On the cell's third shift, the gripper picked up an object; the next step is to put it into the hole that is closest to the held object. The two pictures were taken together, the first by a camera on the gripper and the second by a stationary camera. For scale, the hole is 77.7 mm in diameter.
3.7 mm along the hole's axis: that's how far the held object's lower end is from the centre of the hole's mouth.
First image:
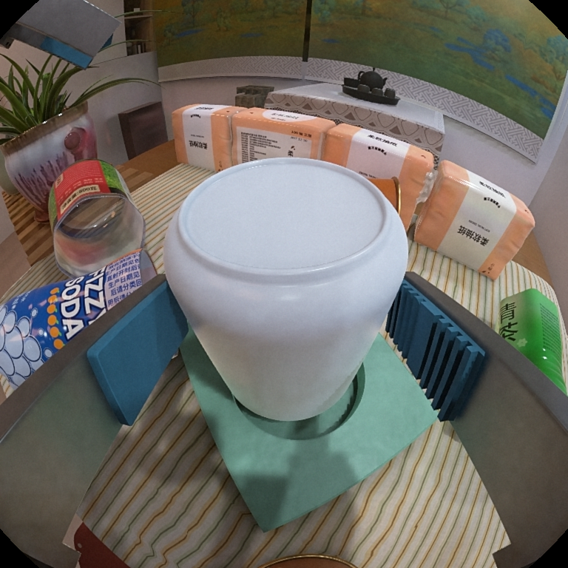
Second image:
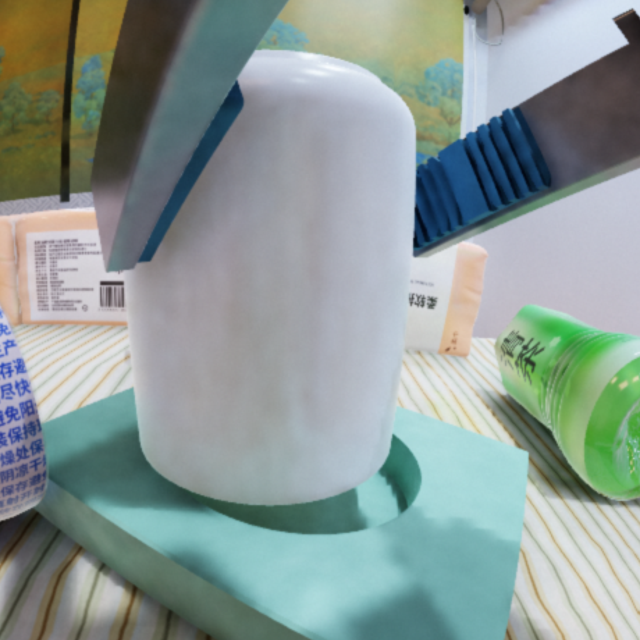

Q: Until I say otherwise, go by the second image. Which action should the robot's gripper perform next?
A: Tilt the object's top 4° right and 2° away from the camera, pivoting on its bottom. Move the object 9.5 mm right and 3.4 mm toward the camera. Then slide it straight in.
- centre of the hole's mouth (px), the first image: (298, 371)
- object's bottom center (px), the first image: (288, 355)
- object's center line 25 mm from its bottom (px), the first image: (287, 333)
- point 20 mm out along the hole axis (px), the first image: (302, 357)
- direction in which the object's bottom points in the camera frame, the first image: [0.03, 0.65, 0.76]
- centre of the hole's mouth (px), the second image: (294, 449)
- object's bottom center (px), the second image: (265, 429)
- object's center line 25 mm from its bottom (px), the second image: (266, 350)
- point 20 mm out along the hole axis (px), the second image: (303, 386)
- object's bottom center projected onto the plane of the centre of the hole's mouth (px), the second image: (264, 439)
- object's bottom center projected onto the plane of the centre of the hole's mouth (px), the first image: (288, 357)
